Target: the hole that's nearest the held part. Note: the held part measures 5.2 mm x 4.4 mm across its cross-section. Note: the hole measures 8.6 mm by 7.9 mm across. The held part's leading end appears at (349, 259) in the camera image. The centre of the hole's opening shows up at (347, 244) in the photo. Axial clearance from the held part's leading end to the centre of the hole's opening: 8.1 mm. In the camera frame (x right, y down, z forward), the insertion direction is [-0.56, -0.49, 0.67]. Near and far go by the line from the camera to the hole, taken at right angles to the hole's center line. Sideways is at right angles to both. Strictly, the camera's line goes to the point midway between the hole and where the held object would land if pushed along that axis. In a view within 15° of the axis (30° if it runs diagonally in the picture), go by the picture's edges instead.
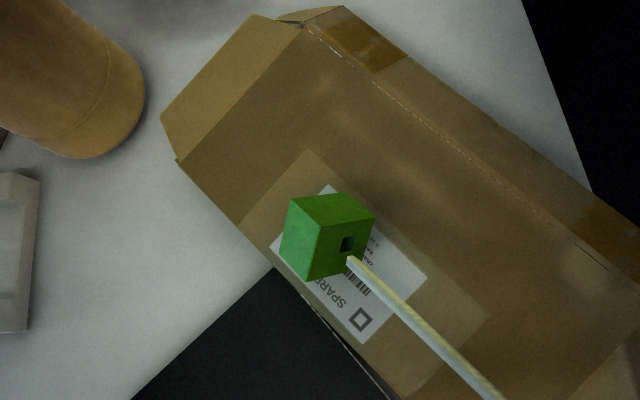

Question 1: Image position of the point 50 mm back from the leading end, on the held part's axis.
(423, 330)
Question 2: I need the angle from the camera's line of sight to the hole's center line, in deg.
54 deg
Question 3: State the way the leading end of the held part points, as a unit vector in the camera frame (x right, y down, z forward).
[-0.50, -0.43, 0.75]
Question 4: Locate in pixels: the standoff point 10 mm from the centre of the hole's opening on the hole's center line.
(360, 256)
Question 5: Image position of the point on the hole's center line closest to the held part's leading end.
(358, 253)
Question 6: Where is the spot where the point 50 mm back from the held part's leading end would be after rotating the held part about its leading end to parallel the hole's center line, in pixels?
(428, 334)
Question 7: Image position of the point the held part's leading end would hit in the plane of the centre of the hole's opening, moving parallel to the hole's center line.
(338, 249)
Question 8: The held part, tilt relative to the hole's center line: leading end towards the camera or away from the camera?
Away
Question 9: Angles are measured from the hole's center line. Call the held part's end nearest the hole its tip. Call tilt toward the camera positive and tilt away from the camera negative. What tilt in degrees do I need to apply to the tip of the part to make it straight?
+7°
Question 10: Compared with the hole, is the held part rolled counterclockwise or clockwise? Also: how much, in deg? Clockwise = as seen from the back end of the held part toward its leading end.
Can't tell exactly from this view: somewhere between 12 deg clockwise and 24 deg counterclockwise. A closer look or another angle would help.
